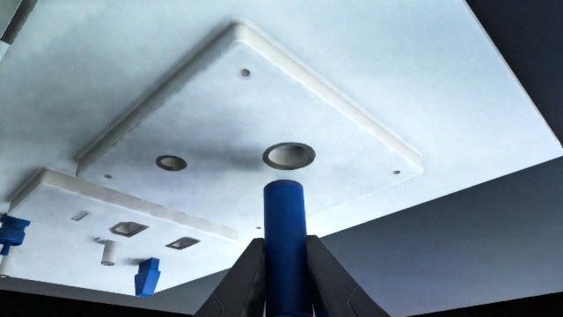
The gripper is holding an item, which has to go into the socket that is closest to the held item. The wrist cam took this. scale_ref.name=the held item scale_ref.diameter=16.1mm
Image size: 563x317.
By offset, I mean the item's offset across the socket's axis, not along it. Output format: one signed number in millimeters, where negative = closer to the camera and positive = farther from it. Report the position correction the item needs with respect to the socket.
-3.1

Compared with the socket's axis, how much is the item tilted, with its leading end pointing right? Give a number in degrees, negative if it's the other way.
-1

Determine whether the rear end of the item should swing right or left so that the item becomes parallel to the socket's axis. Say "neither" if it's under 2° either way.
neither

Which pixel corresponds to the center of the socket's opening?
(289, 156)

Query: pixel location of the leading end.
(283, 188)

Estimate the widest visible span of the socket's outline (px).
41 px

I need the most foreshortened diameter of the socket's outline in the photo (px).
22 px

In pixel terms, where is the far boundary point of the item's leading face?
(283, 197)

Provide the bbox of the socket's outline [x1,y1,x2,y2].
[268, 145, 309, 167]

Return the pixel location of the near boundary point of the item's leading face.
(282, 178)

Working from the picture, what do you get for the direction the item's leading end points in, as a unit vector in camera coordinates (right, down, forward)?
[-0.04, -0.84, 0.53]

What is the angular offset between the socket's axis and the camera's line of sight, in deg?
59°

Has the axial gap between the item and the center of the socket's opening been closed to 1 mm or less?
no

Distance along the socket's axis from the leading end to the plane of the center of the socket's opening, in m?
0.0130 m

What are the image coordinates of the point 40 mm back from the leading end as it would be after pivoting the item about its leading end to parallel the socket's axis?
(286, 291)

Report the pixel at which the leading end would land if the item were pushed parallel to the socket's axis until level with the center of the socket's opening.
(282, 160)

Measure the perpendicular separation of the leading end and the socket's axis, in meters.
0.0042 m
